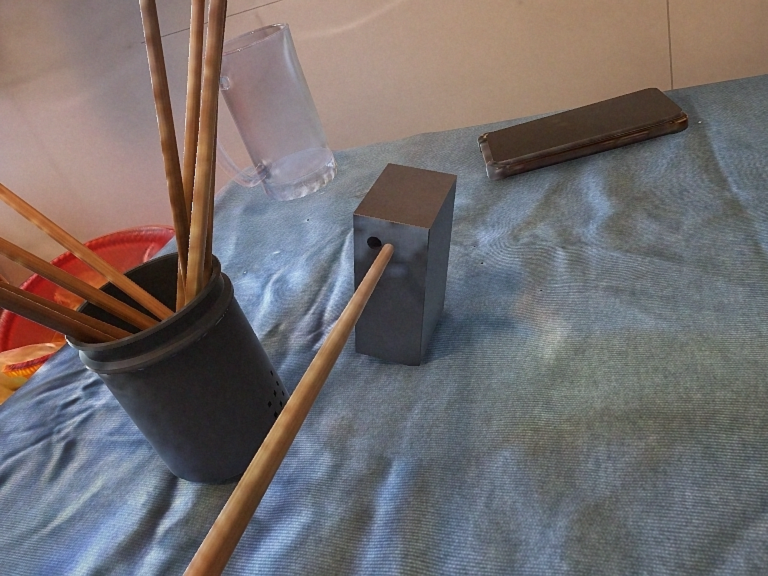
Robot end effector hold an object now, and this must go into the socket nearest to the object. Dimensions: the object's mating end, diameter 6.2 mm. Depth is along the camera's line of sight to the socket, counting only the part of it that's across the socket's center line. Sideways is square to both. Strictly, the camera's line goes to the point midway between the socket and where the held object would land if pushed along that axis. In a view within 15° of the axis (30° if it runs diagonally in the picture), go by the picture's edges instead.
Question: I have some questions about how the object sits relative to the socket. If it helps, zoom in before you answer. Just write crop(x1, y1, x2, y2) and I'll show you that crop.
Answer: crop(340, 210, 440, 310)
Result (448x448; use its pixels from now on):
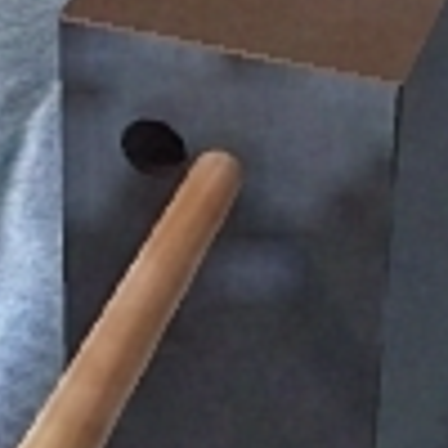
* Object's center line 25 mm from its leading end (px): (167, 263)
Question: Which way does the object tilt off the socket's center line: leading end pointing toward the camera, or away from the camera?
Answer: Away
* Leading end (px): (220, 169)
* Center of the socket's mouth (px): (153, 148)
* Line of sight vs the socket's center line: 39°
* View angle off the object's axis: 27°
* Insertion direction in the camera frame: [0.32, -0.59, 0.74]
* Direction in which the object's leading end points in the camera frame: [0.23, -0.45, 0.86]
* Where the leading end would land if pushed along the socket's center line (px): (228, 157)
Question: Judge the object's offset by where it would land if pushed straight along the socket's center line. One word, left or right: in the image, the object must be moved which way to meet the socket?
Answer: left
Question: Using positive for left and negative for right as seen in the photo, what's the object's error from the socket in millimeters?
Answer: -7.7 mm
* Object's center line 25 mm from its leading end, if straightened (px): (146, 299)
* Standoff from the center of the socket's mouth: 2.6 mm
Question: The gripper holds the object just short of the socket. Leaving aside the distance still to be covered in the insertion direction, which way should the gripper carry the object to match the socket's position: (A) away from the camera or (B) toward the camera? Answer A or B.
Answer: A
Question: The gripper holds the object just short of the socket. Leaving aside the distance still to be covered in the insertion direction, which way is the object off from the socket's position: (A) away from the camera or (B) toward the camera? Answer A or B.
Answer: B
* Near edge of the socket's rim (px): (167, 124)
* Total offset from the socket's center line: 8.9 mm
